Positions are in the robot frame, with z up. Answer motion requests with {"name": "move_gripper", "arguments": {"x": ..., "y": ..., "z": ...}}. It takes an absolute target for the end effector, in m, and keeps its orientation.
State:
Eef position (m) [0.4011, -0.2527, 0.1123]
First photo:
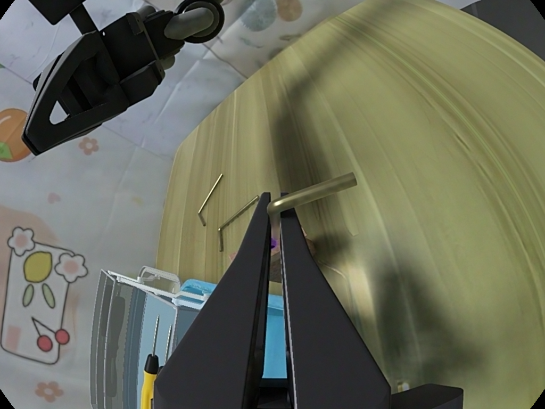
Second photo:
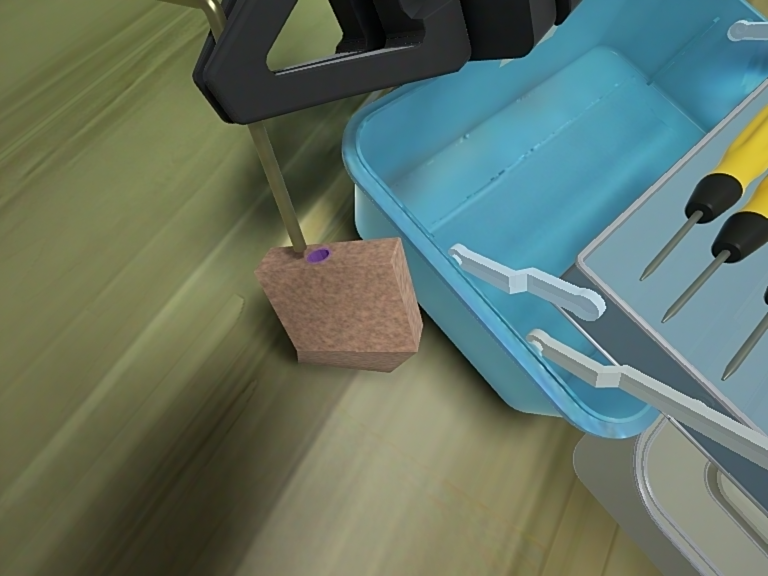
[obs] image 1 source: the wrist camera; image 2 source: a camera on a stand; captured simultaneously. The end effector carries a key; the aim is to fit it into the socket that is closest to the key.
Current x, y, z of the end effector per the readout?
[0.4011, -0.2527, 0.1123]
